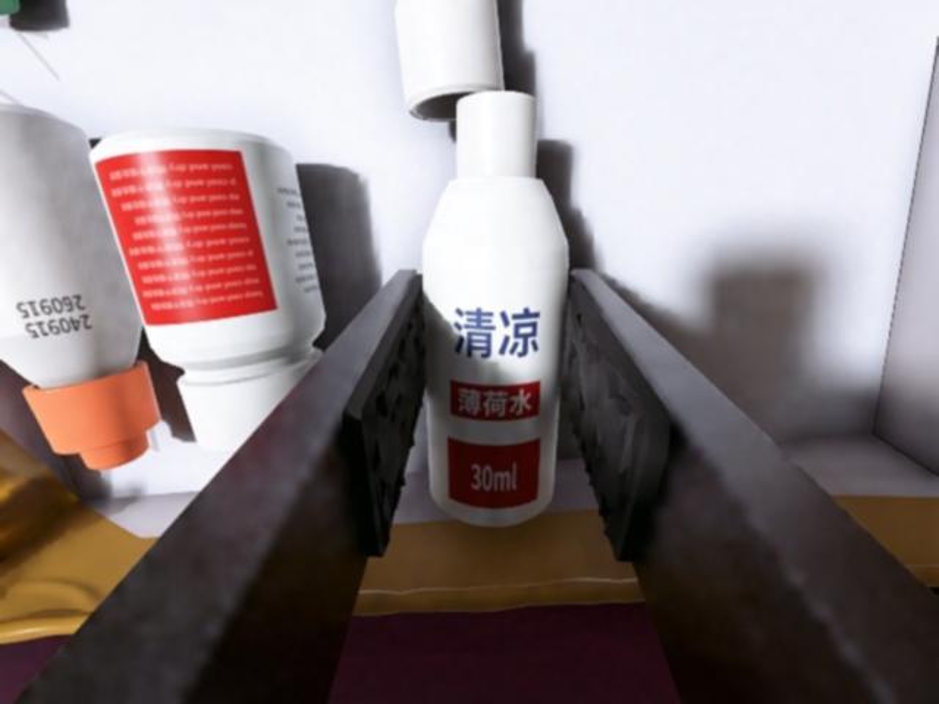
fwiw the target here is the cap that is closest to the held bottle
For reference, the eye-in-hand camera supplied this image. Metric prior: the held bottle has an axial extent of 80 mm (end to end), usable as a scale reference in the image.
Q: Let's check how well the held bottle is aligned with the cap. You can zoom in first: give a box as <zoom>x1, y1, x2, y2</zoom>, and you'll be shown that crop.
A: <zoom>250, 20, 660, 430</zoom>
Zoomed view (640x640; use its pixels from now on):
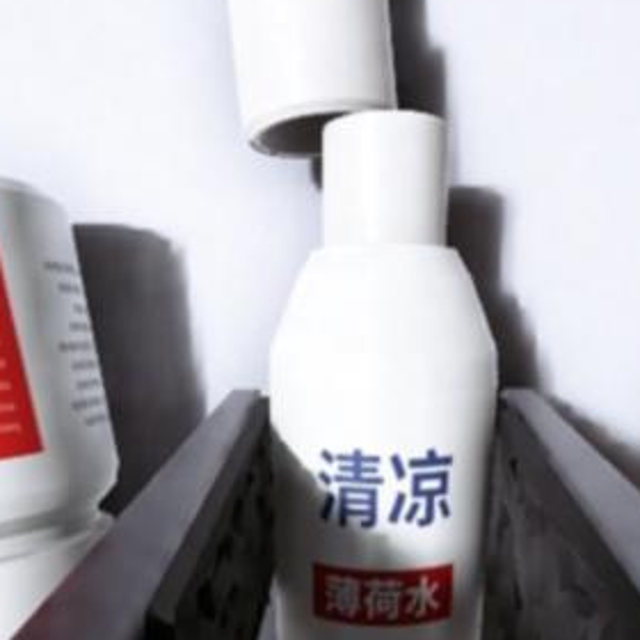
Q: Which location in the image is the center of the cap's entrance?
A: (321, 136)
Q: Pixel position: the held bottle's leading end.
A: (385, 128)
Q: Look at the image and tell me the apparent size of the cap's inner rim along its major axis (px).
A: 121 px
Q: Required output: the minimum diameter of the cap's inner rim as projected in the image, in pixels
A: 38 px
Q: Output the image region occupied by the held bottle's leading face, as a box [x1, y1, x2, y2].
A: [322, 108, 449, 145]
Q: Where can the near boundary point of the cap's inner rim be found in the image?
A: (316, 115)
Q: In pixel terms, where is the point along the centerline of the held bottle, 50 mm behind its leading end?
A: (379, 545)
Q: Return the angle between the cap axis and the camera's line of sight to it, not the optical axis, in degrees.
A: 74.5°
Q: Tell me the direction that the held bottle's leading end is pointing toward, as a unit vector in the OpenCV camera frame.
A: [0.00, -0.96, -0.29]
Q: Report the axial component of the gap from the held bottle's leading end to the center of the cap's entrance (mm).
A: 1.3 mm
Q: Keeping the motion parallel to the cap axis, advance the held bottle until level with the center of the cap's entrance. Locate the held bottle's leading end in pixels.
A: (385, 115)
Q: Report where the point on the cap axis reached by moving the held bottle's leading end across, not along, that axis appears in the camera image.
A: (322, 148)
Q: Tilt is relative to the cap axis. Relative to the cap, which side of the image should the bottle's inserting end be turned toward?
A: Left
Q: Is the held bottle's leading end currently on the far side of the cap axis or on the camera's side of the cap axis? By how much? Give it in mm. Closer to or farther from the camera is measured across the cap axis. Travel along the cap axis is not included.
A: camera's side, 4.6 mm
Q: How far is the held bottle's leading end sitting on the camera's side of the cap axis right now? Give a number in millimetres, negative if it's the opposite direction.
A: +4.6
